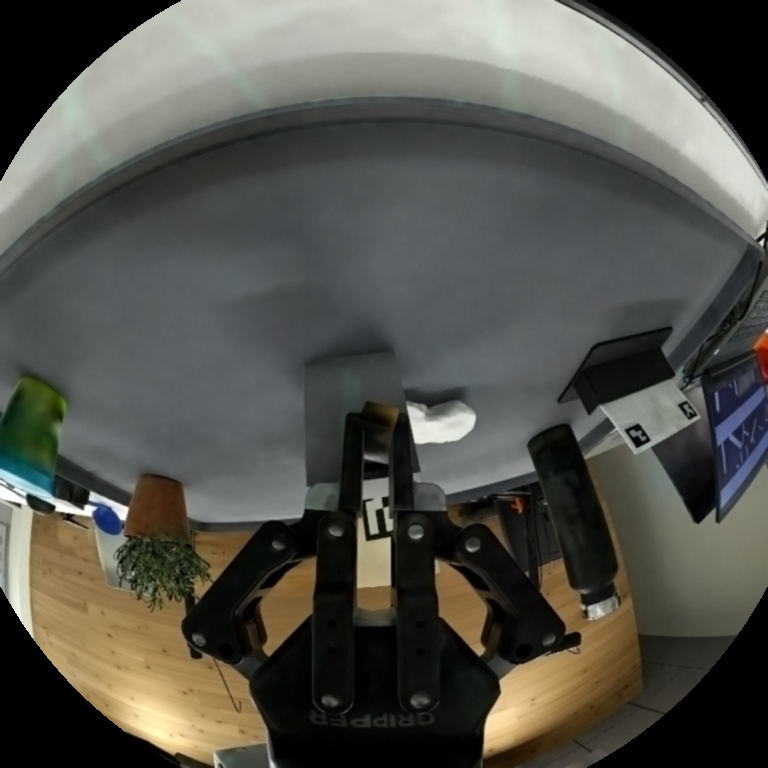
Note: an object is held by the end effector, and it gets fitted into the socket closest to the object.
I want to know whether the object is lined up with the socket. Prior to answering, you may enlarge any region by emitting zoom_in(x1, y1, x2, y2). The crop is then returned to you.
zoom_in(320, 390, 420, 490)
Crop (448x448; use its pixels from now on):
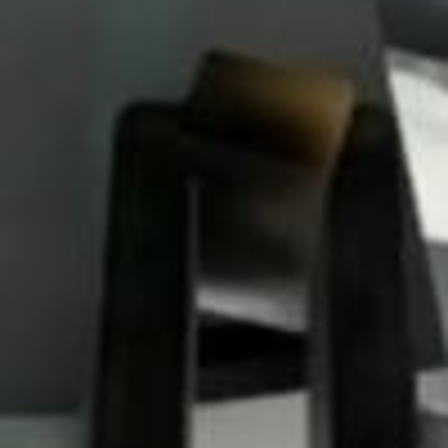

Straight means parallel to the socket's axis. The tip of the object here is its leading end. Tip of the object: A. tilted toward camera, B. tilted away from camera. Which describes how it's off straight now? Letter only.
A

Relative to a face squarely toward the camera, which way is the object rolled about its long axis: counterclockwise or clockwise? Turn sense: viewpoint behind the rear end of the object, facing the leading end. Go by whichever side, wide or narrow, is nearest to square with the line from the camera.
Clockwise

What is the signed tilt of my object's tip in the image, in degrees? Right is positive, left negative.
-4°

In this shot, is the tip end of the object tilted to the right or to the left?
It's tilted to the left.

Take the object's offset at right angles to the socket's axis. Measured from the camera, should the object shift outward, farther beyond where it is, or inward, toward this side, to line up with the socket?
Inward

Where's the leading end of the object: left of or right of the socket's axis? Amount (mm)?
Right, 0.2 mm

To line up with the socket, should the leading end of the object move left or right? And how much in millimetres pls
Left, 0.2 mm

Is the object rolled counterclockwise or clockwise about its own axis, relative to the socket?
Clockwise
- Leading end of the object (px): [254, 282]
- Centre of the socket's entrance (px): [254, 308]
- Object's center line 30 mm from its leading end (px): [267, 118]
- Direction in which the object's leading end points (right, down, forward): [-0.06, 0.64, 0.76]
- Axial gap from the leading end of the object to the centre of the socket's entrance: 2.7 mm
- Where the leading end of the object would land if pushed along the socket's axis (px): [255, 291]
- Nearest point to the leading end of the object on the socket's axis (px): [254, 299]
